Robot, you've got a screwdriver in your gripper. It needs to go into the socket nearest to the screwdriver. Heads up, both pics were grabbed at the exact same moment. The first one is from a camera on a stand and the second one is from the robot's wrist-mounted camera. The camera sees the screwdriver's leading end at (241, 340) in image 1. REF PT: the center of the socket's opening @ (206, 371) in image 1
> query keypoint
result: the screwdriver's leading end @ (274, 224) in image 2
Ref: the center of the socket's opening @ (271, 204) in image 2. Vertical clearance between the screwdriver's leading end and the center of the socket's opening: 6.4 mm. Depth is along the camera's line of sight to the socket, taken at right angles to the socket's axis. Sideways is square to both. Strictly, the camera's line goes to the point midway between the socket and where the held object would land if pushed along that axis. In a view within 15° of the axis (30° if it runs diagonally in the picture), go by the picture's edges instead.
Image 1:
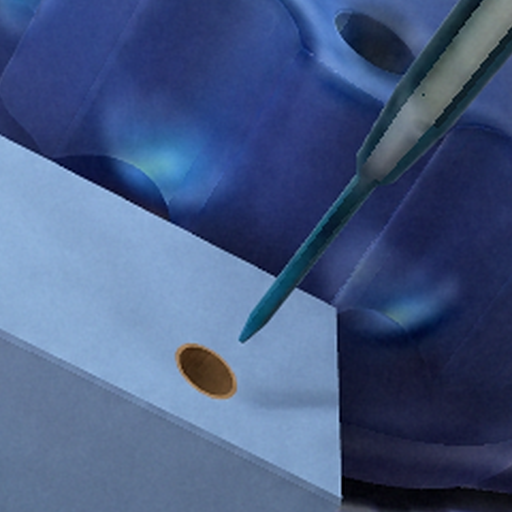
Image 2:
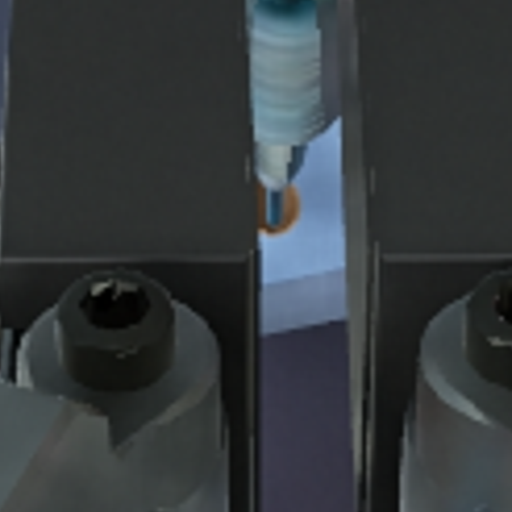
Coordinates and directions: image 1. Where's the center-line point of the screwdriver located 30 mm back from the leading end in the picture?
(462, 53)

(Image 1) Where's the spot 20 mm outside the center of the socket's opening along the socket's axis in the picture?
(343, 197)

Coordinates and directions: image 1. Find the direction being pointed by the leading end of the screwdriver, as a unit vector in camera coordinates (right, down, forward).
[-0.46, 0.66, 0.59]

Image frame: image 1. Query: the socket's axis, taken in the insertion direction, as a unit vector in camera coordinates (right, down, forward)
[-0.46, 0.65, 0.61]

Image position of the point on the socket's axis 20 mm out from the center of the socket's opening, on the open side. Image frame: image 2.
(274, 151)

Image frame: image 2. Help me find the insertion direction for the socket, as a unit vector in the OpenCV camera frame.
[0.03, 0.29, 0.96]

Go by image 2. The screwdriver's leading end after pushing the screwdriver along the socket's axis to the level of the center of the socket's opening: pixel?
(273, 239)

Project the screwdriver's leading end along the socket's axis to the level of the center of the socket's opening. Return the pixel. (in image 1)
(199, 394)

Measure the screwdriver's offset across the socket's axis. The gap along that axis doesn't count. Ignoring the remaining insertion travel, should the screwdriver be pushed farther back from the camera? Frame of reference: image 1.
Yes.

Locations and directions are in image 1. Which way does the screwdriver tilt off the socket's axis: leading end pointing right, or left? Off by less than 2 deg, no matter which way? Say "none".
none

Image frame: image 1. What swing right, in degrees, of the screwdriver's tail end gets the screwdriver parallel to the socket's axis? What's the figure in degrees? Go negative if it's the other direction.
1

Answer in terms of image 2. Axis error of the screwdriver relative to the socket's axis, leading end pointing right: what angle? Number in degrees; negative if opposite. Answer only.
0
